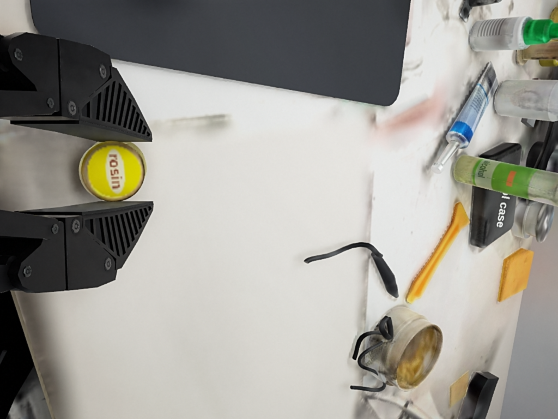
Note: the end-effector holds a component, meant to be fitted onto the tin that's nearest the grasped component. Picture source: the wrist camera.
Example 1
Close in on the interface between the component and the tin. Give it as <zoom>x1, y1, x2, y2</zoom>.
<zoom>50, 100, 170, 220</zoom>
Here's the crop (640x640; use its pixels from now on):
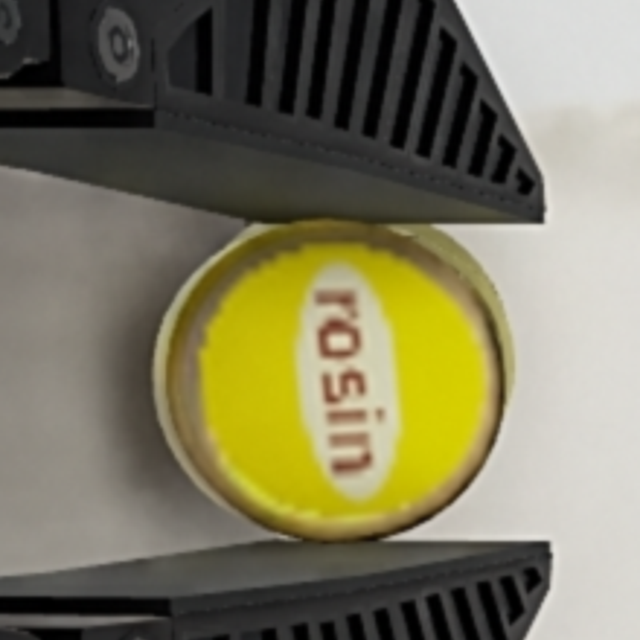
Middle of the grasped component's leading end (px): (326, 383)
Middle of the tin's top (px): (380, 367)
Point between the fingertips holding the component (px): (406, 382)
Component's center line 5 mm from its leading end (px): (338, 382)
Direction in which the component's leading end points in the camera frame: [-0.57, -0.06, 0.82]
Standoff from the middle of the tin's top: 0.005 m
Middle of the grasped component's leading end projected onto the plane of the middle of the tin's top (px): (313, 374)
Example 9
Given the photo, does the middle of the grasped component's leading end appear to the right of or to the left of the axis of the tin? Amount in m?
Left, 0.006 m
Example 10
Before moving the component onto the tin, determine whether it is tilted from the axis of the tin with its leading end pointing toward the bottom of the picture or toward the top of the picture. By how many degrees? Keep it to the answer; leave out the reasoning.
Down, 11°
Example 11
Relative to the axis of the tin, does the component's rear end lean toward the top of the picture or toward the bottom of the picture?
Up
